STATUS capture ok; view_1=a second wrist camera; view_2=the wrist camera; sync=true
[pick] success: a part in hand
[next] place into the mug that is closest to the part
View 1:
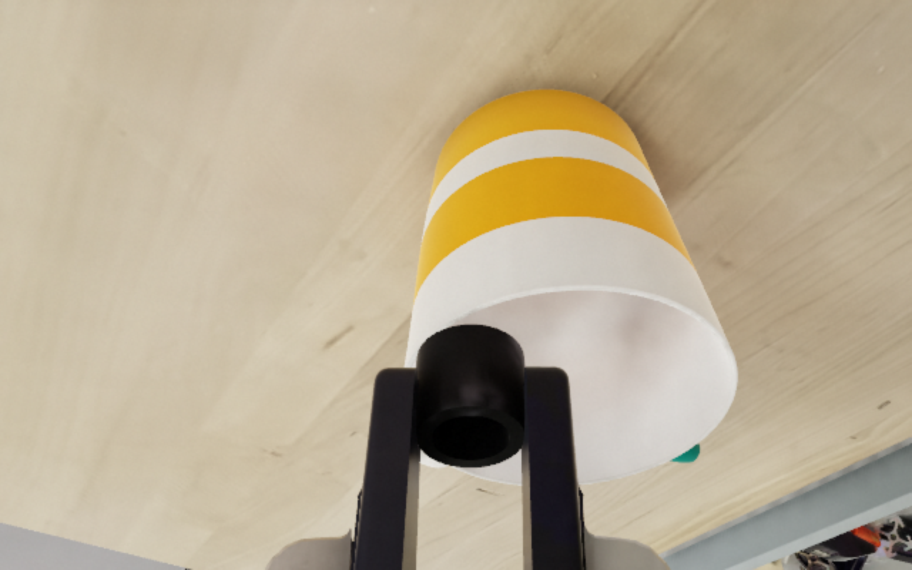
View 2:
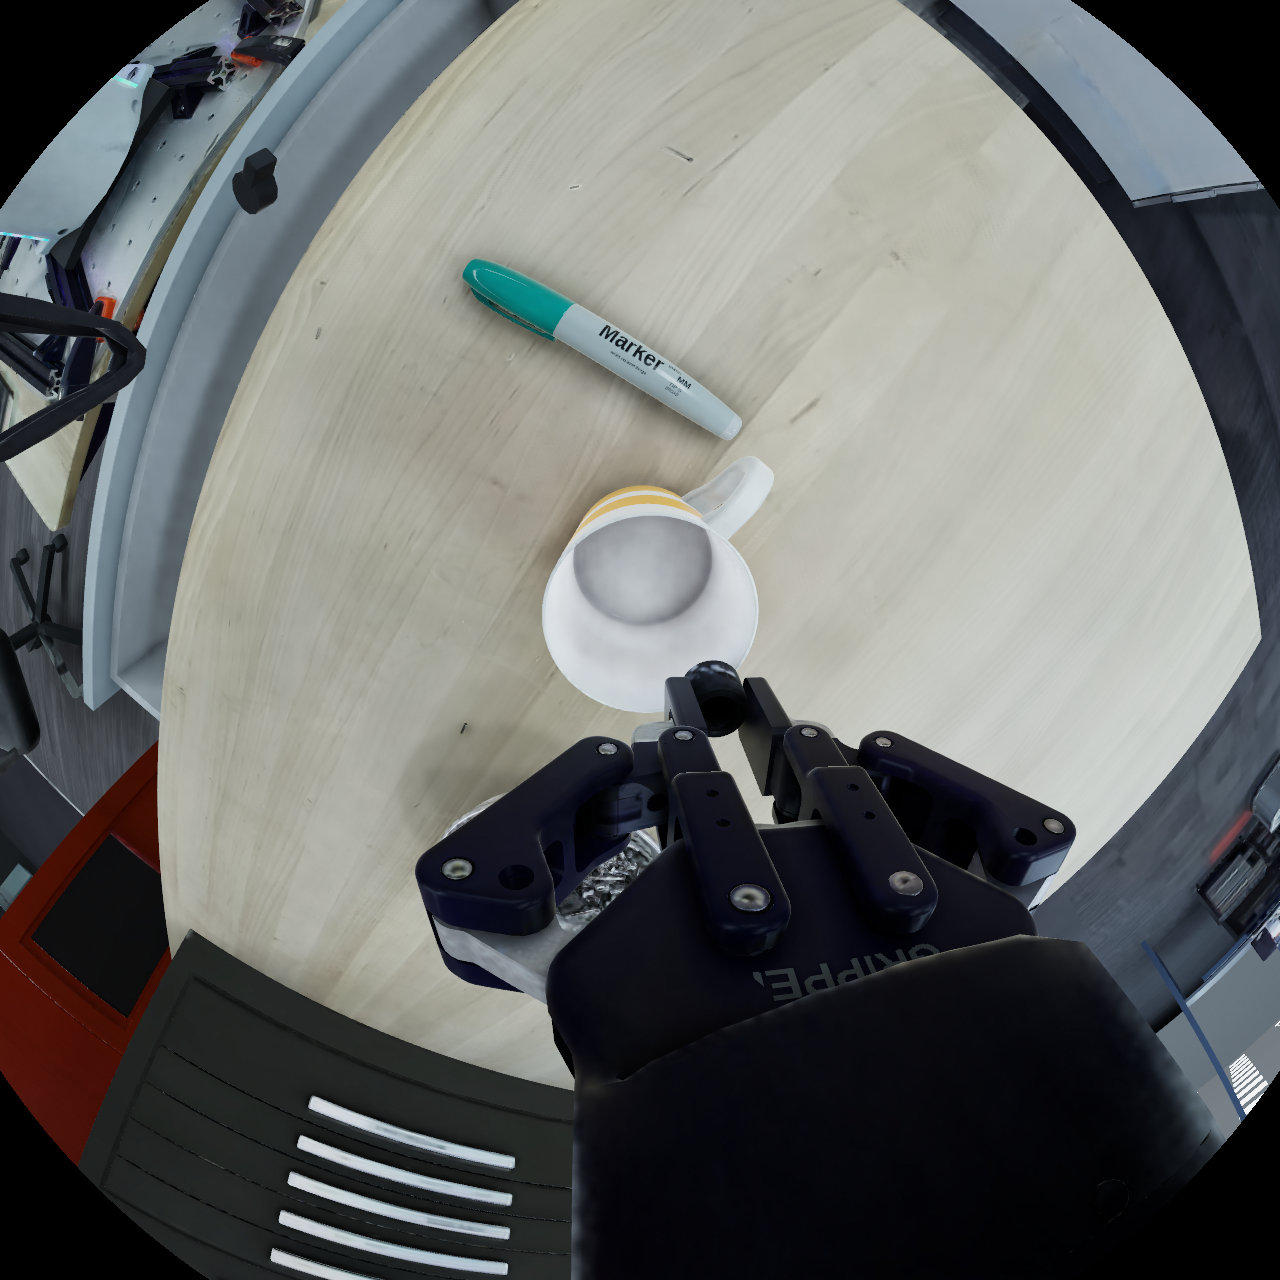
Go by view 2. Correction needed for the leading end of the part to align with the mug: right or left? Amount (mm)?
14.6 mm left
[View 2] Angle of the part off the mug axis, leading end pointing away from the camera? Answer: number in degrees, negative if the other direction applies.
-1
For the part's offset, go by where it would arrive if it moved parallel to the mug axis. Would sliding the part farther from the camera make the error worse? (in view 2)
Yes
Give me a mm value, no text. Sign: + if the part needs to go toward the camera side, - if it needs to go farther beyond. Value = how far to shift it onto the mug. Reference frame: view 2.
25.9
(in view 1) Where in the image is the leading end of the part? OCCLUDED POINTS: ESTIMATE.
(470, 361)
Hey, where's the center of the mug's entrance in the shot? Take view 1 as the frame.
(564, 403)
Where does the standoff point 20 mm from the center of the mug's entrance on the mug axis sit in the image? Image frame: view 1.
(576, 488)
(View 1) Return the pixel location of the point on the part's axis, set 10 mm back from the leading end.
(470, 404)
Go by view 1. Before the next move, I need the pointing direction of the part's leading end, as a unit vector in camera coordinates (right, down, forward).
[0.02, -0.68, 0.74]
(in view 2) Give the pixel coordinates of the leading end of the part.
(710, 686)
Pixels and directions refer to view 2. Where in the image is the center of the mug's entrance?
(651, 620)
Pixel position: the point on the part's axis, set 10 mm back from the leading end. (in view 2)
(714, 702)
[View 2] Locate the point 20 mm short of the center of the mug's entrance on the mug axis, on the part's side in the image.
(654, 647)
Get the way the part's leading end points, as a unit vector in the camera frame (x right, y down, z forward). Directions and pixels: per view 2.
[-0.03, -0.44, 0.90]
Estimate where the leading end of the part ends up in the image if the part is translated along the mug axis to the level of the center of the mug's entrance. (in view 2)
(708, 678)
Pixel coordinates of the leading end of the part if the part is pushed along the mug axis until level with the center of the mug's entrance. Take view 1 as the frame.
(470, 338)
